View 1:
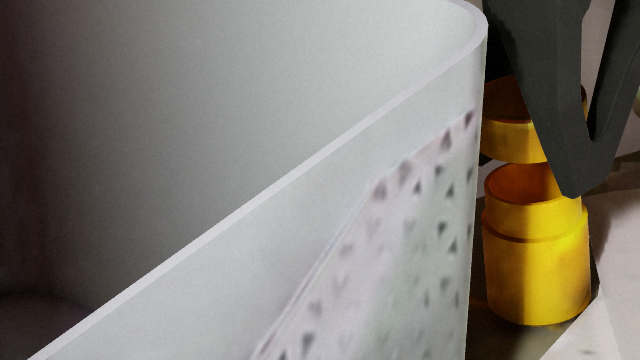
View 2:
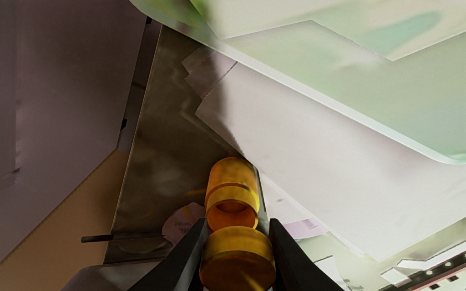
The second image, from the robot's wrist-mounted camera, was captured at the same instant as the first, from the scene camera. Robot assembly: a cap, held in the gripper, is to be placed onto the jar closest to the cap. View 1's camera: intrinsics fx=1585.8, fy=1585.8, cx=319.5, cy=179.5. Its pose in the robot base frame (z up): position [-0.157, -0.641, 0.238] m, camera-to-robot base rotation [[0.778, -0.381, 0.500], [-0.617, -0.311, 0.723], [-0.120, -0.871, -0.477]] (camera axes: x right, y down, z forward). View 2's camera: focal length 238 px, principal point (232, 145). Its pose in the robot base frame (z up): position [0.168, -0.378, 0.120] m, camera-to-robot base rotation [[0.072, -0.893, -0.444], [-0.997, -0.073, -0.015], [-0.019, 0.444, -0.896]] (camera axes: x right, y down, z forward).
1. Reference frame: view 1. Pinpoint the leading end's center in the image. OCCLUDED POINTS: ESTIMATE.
(531, 135)
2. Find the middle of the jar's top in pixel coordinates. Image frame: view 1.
(531, 181)
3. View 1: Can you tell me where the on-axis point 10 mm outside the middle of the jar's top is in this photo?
(529, 147)
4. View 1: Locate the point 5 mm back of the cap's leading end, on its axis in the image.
(529, 117)
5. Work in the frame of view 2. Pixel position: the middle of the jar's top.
(231, 220)
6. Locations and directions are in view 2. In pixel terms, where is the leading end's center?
(237, 251)
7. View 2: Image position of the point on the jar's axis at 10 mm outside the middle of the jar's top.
(230, 237)
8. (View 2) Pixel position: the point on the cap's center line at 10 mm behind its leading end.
(237, 274)
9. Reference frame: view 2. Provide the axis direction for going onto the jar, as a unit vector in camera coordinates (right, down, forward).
[0.02, -0.44, 0.90]
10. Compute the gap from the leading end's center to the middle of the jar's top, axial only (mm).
15.2
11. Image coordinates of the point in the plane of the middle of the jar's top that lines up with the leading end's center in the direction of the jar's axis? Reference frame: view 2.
(237, 224)
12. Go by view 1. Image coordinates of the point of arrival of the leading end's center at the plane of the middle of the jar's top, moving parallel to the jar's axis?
(534, 188)
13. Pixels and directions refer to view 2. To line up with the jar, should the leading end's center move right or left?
Left
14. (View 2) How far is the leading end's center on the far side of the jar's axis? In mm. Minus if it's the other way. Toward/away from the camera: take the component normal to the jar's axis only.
2.3
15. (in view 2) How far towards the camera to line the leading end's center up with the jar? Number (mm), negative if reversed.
2.3
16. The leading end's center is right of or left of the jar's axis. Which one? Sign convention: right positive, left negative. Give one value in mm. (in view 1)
0.6
